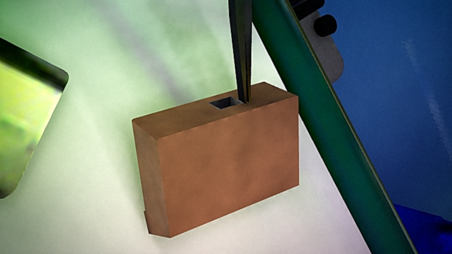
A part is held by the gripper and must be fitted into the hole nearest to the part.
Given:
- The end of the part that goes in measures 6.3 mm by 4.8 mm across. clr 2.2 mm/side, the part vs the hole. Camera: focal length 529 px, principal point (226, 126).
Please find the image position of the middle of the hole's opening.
(225, 102)

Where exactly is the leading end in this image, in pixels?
(244, 100)

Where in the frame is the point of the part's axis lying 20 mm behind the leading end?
(242, 55)

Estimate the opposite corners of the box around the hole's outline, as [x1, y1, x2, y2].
[209, 96, 241, 109]

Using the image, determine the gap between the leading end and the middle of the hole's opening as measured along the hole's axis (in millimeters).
2

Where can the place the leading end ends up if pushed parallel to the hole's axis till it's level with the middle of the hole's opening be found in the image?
(244, 104)

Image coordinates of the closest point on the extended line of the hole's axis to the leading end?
(225, 99)

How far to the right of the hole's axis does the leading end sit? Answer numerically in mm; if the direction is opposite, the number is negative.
+8

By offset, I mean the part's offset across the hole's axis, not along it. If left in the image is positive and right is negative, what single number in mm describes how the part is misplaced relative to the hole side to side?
-8 mm

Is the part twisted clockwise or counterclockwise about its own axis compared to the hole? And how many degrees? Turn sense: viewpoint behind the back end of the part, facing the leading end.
Hard to tell from this view: probably between 6 deg clockwise and 26 deg counterclockwise. I'd look again from closer, or from another side.

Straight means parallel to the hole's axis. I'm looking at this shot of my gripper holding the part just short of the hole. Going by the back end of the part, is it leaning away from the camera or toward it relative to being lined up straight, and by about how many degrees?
Toward the camera, 4°

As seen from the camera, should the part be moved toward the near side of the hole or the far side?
far

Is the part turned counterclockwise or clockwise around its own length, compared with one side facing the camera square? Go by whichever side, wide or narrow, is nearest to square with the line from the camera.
counterclockwise
